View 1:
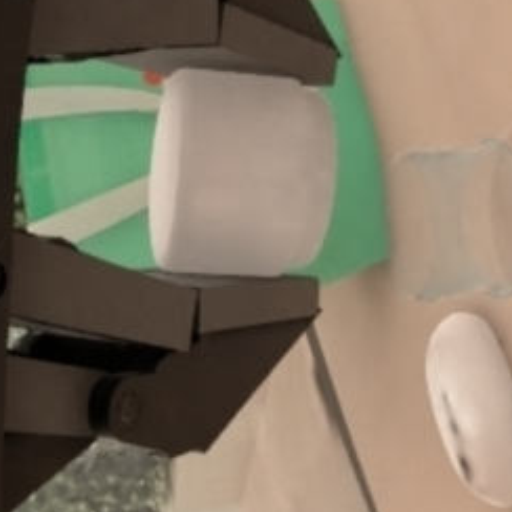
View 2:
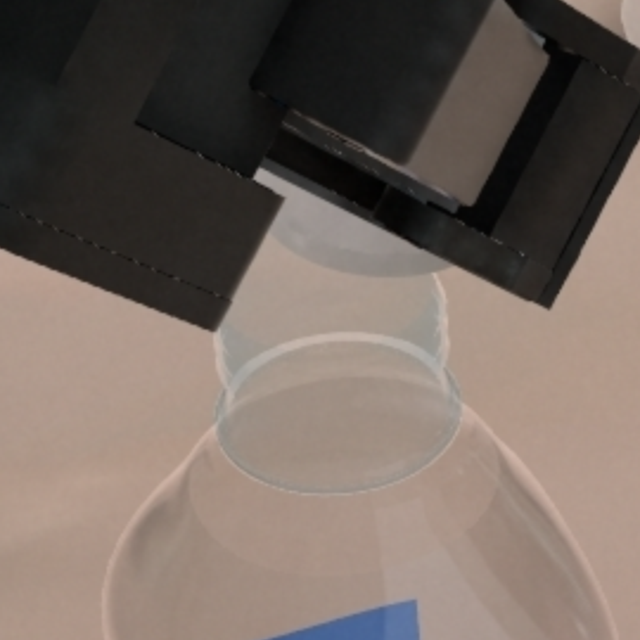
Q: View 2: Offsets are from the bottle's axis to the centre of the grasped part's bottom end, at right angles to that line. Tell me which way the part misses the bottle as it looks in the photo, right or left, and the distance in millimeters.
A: Right, 7 millimeters
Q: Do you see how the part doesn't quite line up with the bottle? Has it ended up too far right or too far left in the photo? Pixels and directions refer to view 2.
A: It's ended up too far right.
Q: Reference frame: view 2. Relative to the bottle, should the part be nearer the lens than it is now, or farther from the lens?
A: Farther
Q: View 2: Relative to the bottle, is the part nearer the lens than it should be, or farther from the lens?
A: Nearer
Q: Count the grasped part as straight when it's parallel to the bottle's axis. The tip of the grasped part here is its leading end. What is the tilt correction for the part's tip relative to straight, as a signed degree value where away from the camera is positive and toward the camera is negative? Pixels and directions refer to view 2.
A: -5°
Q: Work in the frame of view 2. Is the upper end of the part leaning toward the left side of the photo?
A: No
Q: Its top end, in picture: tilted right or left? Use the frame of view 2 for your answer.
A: right
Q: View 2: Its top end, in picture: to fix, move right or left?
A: left
